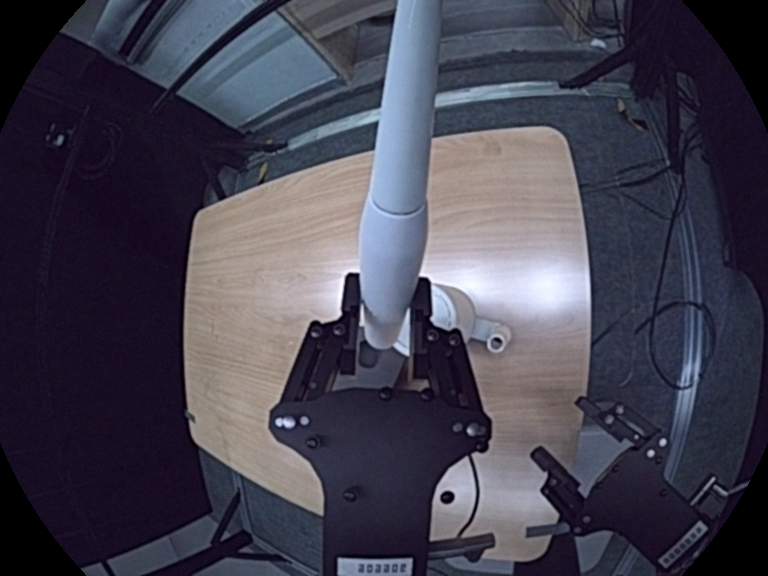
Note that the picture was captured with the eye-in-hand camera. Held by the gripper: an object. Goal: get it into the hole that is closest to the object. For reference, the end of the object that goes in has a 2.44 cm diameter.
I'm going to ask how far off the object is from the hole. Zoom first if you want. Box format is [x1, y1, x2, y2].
[320, 260, 470, 410]
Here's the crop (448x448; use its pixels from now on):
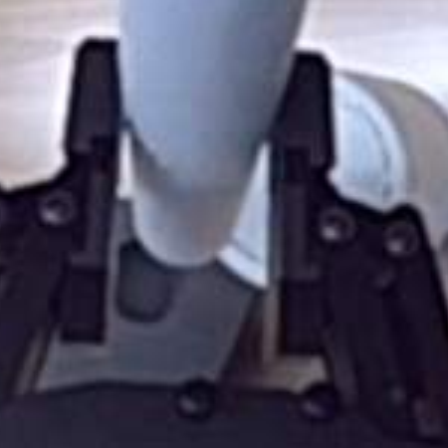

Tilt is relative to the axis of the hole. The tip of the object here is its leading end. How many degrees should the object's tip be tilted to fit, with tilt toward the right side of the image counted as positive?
-11°

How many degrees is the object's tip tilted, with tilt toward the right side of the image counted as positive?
11°

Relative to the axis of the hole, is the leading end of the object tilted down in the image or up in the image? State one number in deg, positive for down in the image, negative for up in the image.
1

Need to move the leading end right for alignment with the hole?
yes
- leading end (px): x=186, y=218
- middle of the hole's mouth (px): x=143, y=280
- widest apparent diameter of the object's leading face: 100 px
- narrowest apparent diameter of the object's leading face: 96 px
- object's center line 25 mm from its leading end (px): x=189, y=189
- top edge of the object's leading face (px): x=186, y=170
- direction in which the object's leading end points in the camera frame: [-0.03, 0.40, 0.92]

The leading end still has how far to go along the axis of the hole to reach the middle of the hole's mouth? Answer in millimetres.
Unclear from nearly end-on: roughly 89 to 120 mm. A side view would help.
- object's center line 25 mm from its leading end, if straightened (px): x=211, y=192
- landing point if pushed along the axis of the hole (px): x=125, y=278
